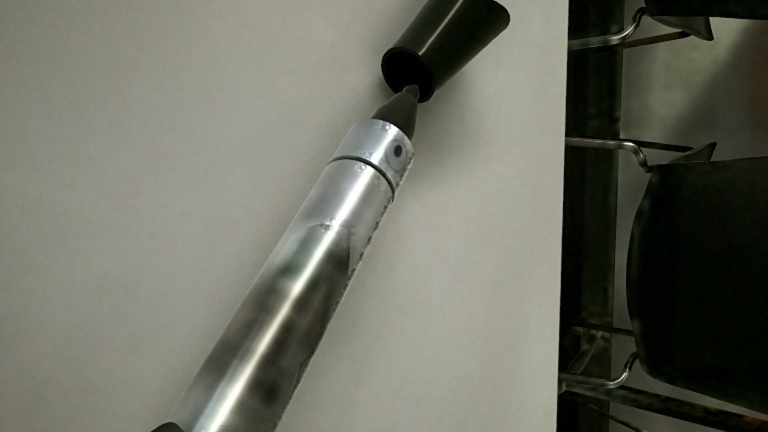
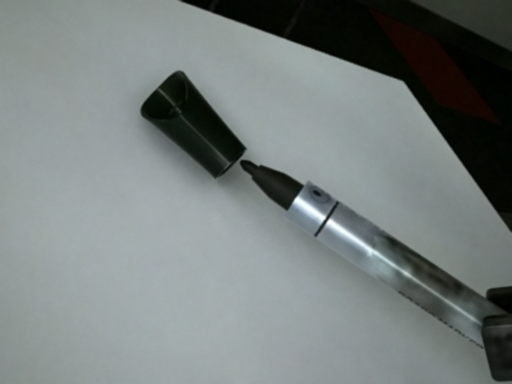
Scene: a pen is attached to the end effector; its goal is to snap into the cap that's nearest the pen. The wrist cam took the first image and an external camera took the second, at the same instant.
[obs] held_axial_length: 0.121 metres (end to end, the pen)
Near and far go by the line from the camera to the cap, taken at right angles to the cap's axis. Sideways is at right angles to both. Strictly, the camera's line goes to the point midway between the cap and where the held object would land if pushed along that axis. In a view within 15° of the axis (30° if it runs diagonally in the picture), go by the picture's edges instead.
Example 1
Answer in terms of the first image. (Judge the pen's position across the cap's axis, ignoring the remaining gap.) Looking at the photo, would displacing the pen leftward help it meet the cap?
Yes
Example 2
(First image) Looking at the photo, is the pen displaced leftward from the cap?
No
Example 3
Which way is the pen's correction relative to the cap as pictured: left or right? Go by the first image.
Left
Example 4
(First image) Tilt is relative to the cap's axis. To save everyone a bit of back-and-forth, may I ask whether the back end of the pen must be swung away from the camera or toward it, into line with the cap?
Away
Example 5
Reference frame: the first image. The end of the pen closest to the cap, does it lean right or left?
It leans left.
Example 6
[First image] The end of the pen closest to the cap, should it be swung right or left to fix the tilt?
It should be swung right.
